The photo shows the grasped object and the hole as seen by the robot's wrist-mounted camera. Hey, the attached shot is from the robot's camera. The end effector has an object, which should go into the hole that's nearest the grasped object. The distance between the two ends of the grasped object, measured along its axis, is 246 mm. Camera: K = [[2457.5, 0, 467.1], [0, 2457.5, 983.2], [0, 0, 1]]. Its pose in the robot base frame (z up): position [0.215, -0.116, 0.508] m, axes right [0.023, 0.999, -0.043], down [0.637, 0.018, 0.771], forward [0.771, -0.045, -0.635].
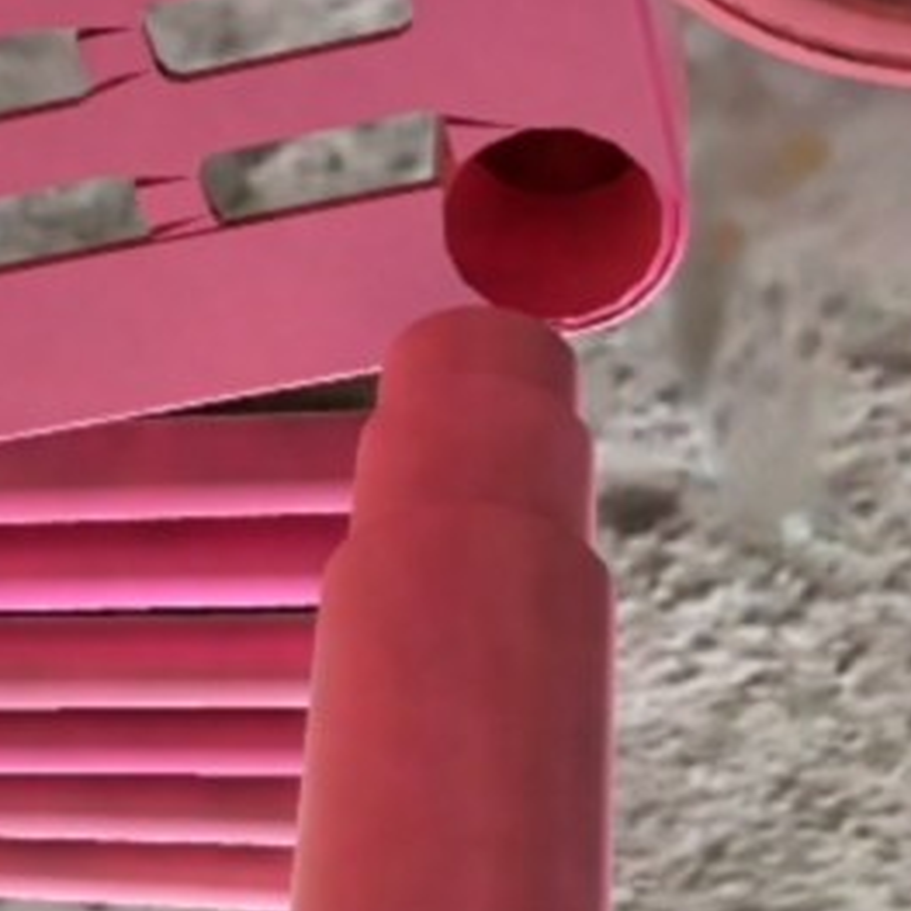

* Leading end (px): (481, 380)
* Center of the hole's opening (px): (552, 225)
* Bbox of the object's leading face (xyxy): [380, 305, 583, 449]
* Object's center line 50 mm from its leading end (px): (454, 857)
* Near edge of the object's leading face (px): (484, 305)
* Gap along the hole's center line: 0.028 m
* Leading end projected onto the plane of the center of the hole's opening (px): (493, 197)
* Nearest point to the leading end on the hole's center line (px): (546, 409)
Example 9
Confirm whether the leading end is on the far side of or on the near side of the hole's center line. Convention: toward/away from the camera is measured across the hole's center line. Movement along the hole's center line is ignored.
Near side
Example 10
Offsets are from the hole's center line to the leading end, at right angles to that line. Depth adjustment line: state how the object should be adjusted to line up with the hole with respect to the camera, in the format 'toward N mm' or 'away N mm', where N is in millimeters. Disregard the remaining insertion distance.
away 3 mm
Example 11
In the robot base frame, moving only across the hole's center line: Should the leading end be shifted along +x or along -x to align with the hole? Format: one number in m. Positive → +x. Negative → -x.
0.003
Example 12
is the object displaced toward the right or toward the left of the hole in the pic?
toward the left
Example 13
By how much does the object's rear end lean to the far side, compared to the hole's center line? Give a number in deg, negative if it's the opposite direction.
9.8
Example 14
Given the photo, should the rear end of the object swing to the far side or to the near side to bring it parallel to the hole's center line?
Near side
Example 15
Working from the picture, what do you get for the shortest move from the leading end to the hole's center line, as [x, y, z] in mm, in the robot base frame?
[3.1, 5.7, 0.0]
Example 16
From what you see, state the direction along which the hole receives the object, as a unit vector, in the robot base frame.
[0.00, 0.00, -1.00]
